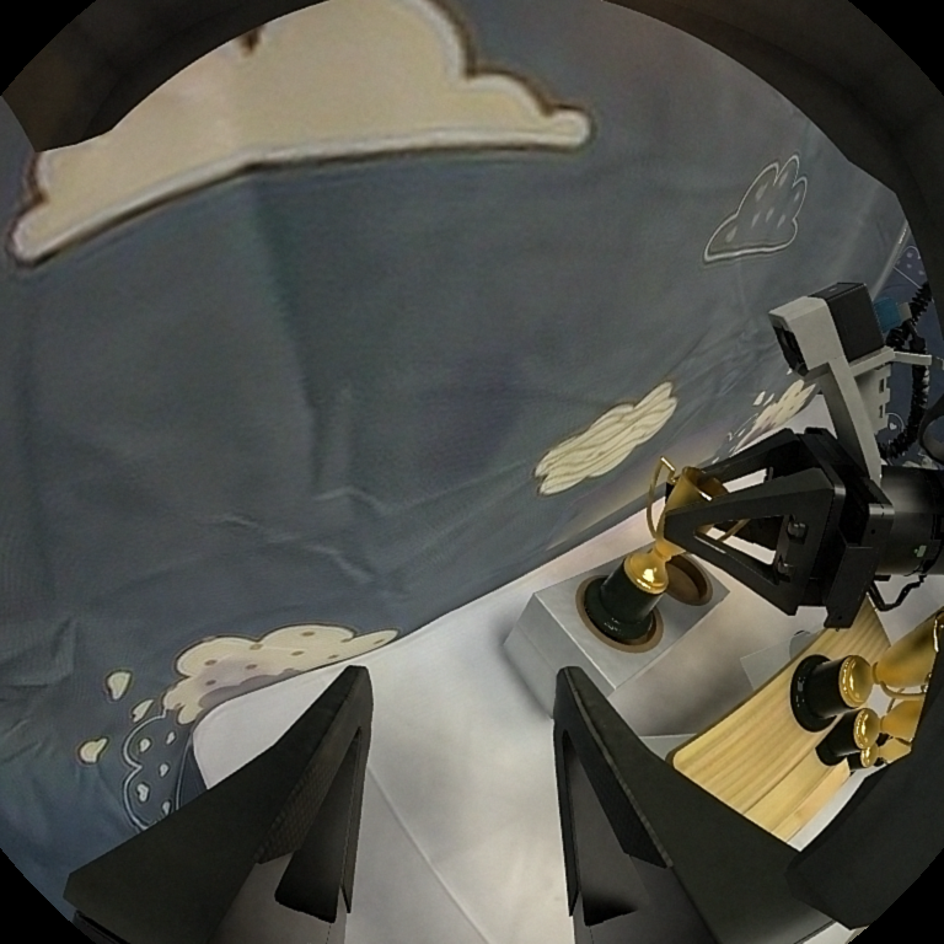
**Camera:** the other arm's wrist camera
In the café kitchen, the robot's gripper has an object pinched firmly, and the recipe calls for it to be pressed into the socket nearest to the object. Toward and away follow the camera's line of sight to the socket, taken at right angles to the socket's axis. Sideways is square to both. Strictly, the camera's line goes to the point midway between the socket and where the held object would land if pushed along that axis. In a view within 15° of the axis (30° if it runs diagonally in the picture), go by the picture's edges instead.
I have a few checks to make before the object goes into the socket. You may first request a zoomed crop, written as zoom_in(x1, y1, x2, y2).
zoom_in(500, 400, 790, 690)
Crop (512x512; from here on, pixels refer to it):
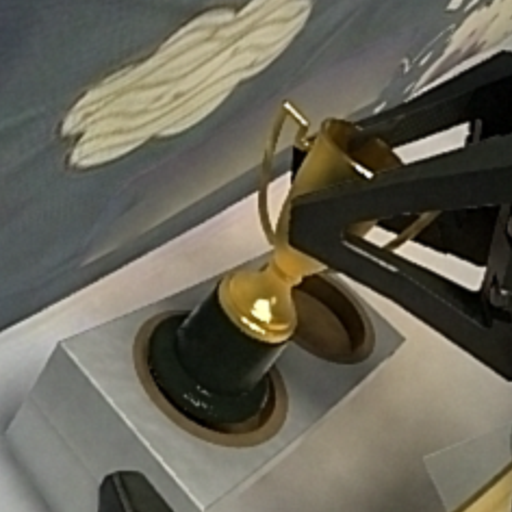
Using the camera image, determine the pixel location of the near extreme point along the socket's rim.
(182, 415)
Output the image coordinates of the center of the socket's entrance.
(213, 374)
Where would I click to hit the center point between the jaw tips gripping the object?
(291, 190)
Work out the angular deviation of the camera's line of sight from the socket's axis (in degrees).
51
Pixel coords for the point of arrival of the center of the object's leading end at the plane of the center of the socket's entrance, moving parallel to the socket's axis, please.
(203, 373)
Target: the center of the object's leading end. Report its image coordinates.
(208, 367)
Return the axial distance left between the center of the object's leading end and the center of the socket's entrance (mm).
3.4
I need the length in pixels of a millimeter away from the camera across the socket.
1.8
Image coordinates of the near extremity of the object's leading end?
(179, 405)
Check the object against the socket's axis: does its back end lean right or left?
Right
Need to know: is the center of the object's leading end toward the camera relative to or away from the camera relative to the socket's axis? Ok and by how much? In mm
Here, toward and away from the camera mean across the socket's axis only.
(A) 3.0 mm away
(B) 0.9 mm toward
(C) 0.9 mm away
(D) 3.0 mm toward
D
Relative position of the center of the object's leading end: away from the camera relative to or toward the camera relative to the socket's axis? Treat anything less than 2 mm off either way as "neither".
Toward
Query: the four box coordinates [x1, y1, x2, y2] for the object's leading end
[146, 315, 265, 425]
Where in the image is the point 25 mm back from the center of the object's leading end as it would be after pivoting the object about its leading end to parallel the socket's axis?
(243, 319)
